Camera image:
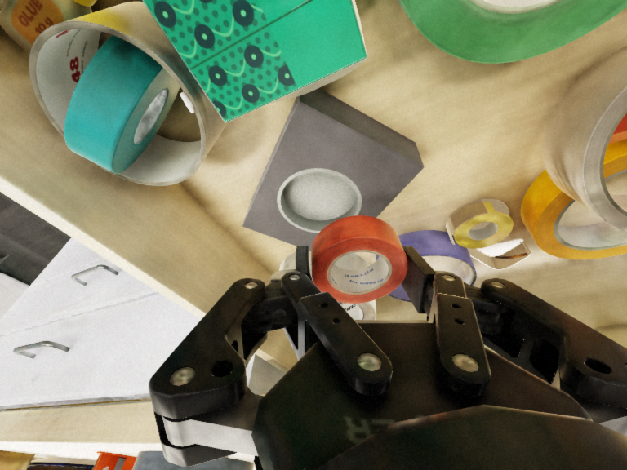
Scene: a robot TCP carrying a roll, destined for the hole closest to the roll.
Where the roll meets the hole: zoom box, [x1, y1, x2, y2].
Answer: [240, 70, 470, 300]
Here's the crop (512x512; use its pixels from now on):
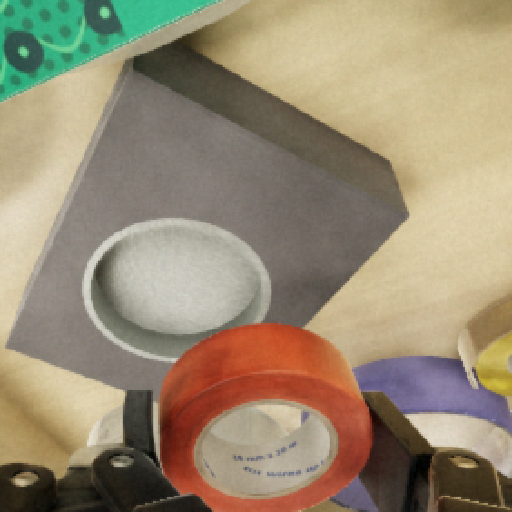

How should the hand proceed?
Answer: Tilt the roll's tail end 5° left and 8° farther from the camera, pivoting on its leading end. Move the roll 2.4 cm left and 0.3 cm closer to the camera. Then slide it straight in.

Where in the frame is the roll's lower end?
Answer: (255, 402)

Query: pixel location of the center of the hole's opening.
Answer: (175, 298)

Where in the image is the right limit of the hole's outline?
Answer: (263, 298)

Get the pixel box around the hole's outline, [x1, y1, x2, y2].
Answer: [90, 225, 262, 357]

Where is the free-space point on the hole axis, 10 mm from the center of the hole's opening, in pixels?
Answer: (174, 319)

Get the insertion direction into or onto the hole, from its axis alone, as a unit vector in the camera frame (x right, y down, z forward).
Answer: [0.06, -0.73, 0.68]

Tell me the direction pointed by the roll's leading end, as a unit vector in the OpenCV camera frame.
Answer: [-0.01, -0.63, 0.78]

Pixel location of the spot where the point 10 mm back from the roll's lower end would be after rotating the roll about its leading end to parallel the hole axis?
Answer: (256, 431)

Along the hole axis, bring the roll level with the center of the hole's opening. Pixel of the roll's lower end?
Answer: (251, 306)

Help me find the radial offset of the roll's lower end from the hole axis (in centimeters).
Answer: 2.4

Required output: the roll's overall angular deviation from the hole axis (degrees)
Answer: 10
